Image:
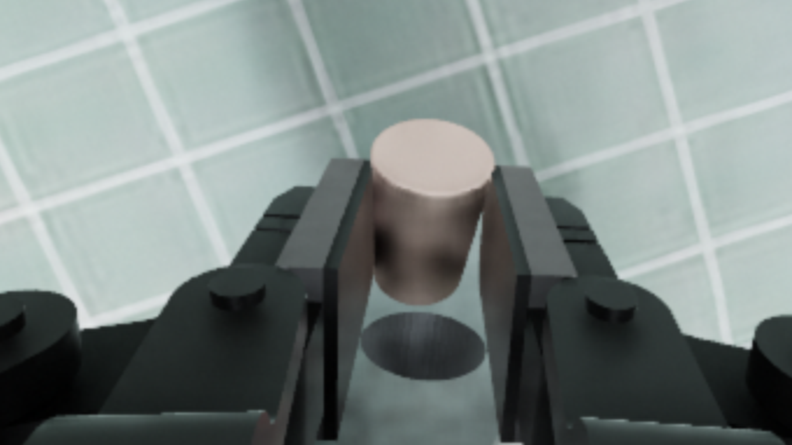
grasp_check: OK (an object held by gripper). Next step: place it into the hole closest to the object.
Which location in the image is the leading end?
[417, 271]
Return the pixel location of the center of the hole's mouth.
[423, 343]
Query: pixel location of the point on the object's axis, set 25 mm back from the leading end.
[432, 163]
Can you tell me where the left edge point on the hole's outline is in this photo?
[361, 336]
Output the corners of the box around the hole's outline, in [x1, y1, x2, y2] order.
[360, 311, 485, 380]
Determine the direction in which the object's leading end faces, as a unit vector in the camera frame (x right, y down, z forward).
[-0.14, 0.81, 0.58]
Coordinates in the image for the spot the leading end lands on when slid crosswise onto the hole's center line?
[430, 290]
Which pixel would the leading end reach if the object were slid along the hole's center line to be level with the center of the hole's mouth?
[411, 321]
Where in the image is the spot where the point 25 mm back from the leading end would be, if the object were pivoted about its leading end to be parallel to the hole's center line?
[434, 135]
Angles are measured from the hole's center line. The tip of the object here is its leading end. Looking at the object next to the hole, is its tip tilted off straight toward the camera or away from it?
Its tip is tilted off away from the camera.
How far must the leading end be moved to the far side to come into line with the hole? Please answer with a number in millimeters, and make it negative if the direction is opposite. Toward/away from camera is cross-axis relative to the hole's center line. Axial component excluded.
-6.9
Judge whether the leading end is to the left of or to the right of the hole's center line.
left
